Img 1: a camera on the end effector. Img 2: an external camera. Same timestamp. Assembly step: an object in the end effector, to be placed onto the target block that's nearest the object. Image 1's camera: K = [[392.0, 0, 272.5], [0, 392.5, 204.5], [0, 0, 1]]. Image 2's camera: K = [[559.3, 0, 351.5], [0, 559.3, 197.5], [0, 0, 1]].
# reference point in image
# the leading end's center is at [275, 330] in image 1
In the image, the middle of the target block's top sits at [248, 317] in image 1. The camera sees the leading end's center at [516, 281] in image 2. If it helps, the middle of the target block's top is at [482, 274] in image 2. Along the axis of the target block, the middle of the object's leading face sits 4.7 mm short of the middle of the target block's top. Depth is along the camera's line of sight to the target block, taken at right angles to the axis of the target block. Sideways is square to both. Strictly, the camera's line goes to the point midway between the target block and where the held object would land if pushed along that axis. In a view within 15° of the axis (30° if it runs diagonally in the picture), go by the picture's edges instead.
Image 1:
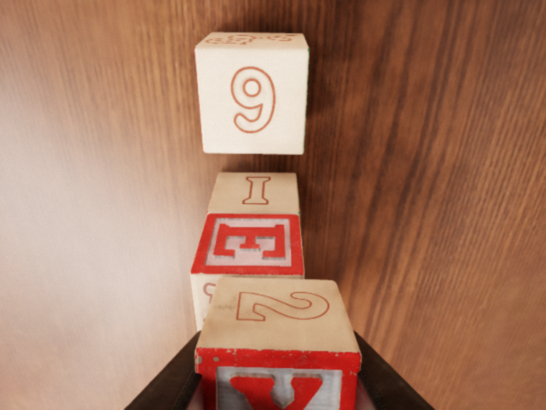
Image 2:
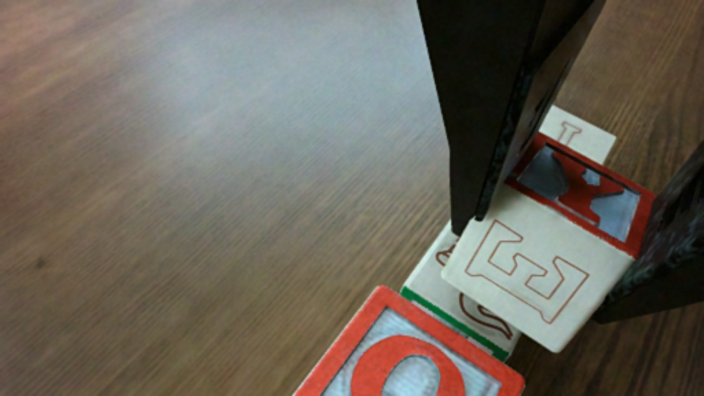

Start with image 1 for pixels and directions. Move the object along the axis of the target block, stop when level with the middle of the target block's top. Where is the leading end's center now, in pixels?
[275, 316]
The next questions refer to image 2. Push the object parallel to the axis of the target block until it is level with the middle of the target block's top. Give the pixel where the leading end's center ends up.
[509, 290]
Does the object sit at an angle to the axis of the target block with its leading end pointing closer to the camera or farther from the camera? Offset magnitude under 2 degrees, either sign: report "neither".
Closer
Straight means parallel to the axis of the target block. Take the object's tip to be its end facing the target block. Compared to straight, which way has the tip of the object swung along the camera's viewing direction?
Toward the camera
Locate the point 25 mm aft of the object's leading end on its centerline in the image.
[568, 203]
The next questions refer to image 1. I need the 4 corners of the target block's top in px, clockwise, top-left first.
[188, 273], [304, 274], [300, 355], [199, 353]
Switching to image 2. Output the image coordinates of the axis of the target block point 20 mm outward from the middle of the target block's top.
[509, 229]
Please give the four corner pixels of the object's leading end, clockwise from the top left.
[483, 220], [587, 283], [557, 357], [437, 278]
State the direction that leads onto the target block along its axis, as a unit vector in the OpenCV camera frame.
[-0.12, 0.61, 0.78]
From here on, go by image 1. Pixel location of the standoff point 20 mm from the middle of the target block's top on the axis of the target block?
[242, 383]
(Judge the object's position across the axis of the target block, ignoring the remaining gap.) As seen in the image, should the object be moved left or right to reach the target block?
Left
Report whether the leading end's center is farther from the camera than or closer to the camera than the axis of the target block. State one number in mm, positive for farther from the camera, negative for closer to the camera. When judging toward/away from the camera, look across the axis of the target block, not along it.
-1
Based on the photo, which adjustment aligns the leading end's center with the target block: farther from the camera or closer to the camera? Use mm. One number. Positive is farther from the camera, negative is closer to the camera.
1
